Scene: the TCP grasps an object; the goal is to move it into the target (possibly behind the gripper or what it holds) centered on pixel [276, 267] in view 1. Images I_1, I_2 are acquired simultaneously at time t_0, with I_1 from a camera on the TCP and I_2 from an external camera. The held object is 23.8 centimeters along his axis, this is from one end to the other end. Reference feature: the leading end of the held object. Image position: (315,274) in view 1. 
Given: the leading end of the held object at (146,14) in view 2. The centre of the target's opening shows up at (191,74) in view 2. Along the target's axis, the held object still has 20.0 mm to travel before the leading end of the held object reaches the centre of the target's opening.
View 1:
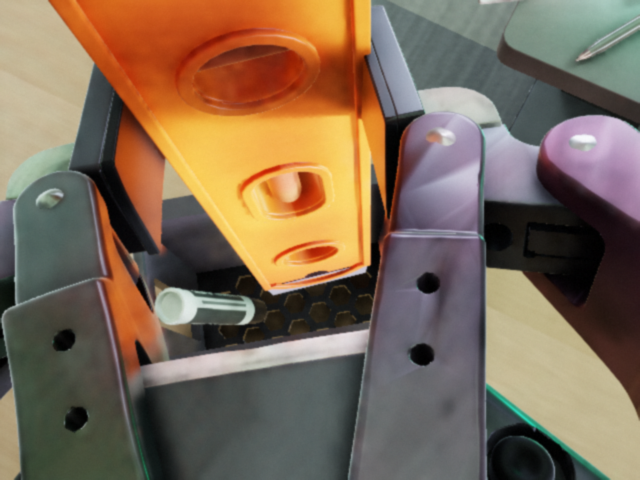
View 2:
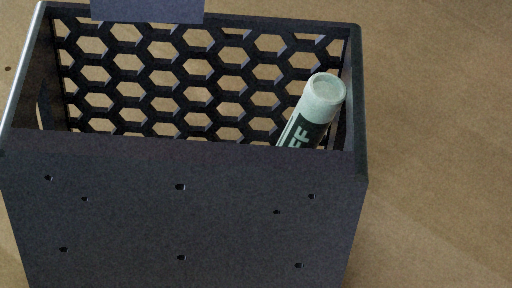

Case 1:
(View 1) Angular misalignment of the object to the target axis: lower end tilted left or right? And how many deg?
right, 1°

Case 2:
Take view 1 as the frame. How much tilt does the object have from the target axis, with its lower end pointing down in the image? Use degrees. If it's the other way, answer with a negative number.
1

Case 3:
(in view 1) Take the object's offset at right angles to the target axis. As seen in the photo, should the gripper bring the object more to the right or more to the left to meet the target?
It should bring it more to the left.

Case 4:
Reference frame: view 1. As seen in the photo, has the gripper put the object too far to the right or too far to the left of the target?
It has put it too far to the right.

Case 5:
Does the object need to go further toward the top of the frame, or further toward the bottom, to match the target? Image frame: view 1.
Further toward the top

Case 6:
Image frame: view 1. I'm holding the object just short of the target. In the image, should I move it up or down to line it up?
up
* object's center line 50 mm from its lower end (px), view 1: (308,246)
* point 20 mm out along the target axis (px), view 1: (272,258)
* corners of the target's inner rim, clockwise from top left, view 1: (138,224), (393,180), (421,313), (152,359)
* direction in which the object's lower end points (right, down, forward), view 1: [0.04, 0.26, 0.97]
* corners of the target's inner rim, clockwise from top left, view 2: (45,5), (350,28), (354,151), (10,127)
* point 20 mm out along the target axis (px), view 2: (191,37)
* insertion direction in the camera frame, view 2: [-0.06, 0.63, 0.78]
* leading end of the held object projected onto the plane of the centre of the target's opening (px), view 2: (148,52)
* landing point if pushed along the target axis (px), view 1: (317,282)

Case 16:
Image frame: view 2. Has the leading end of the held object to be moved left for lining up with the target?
no

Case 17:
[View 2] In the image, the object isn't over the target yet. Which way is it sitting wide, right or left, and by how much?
Left, 16 mm

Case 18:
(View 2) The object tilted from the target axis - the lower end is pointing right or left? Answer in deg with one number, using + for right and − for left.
0
